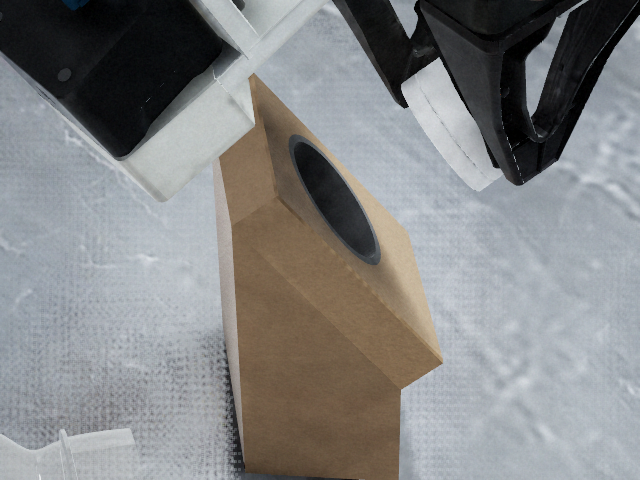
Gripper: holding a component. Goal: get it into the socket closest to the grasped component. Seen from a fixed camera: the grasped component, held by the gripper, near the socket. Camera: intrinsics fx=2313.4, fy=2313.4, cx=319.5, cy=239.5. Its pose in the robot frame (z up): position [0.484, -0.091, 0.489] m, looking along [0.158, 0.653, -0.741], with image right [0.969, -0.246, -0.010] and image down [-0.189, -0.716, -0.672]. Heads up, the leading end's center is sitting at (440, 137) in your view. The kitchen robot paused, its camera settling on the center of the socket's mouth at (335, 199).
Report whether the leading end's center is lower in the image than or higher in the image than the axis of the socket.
Lower

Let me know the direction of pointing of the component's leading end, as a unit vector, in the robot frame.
[-0.85, -0.08, -0.53]

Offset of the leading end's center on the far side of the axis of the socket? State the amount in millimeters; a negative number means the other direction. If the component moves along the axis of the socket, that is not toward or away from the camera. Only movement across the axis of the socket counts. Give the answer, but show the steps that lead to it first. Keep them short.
Leading end at (440, 137), socket at (335, 199)
Gap along the axis ≈ 34.9 mm
Pushed straight in, it lands at (320, 217)
Its miss has a component of 22.5 px nearer to the camera
Scale that way ≈ 1.11 px/mm
Offset = 22.5 / 1.11 = 20.3 mm
Answer: -20.3

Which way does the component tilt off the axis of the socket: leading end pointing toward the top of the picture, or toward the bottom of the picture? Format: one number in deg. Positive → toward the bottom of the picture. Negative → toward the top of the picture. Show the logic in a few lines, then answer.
Leading end at (440, 137)
10 mm back along its center line: (474, 112)
If it were straight, that would be at (475, 114)
The difference has a component of 1.7 px toward the top of the picture
At about 4.3 px/mm, that's 1.7 / 4.3 = 0.4 mm
Its tail end leans asin(0.4 / 10) = 2° that way, so its leading end points toward the bottom of the picture
Answer: +2

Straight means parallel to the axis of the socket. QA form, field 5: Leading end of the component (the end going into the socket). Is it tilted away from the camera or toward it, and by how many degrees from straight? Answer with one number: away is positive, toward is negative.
-5°

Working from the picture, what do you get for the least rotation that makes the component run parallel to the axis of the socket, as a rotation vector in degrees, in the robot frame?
[3, -2, -4]
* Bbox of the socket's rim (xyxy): [293, 141, 375, 257]
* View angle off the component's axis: 82°
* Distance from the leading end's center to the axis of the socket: 20.2 mm
